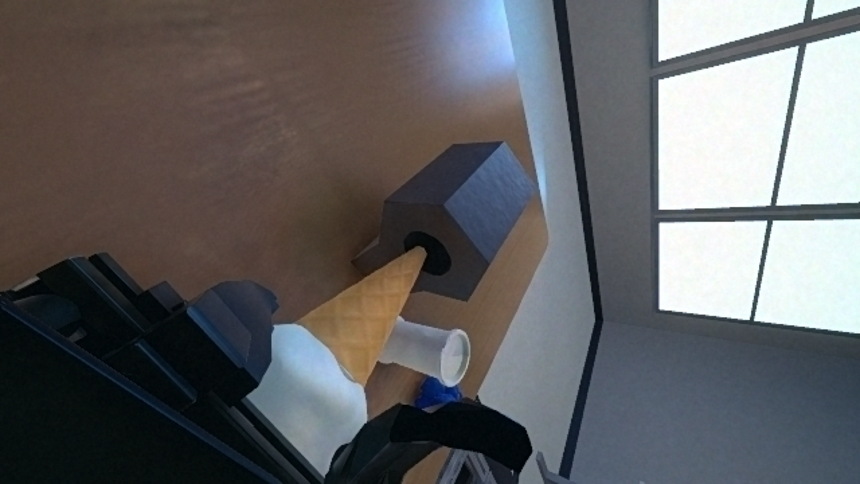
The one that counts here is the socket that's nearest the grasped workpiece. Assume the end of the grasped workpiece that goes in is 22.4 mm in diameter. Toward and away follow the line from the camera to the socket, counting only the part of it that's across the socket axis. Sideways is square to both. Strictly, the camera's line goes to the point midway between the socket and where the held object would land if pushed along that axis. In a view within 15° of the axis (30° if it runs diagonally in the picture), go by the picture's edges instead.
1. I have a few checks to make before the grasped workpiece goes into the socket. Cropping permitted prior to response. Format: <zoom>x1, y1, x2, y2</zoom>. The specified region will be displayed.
<zoom>160, 164, 480, 484</zoom>
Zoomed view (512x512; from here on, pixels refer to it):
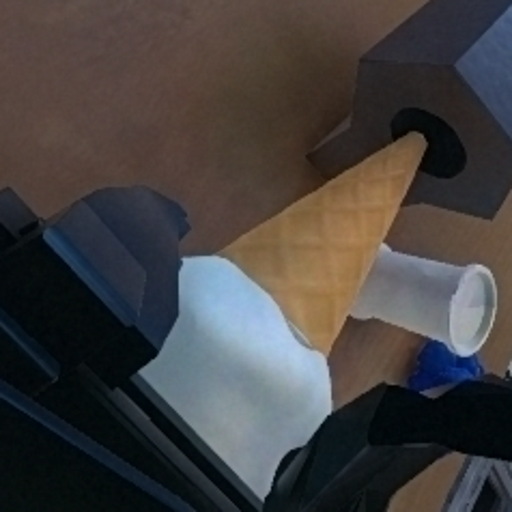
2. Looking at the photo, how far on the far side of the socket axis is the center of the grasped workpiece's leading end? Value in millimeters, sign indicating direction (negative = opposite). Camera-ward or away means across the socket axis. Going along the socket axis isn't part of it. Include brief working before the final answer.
Leading end at (420, 137), socket at (427, 144)
Gap along the axis ≈ 3.7 mm
Pushed straight in, it lands at (428, 128)
Its miss has a component of 13.0 px closer to the camera
Scale that way ≈ 2.39 px/mm
Offset = 13.0 / 2.39 = 5.4 mm
=> -5.4
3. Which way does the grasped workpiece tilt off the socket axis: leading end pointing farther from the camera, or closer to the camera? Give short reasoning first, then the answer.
If it were straight, the grasped workpiece would be seen about 52° from end-on
It's seen about 57° from end-on
Its back end leans 57 - 52 = 5° farther from the camera, so its leading end points closer to the camera
=> closer
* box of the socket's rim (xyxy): [390, 107, 466, 178]
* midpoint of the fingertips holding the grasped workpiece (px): (187, 356)
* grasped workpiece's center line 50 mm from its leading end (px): (275, 300)
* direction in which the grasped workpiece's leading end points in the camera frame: [0.54, -0.61, 0.58]
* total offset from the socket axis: 6.0 mm
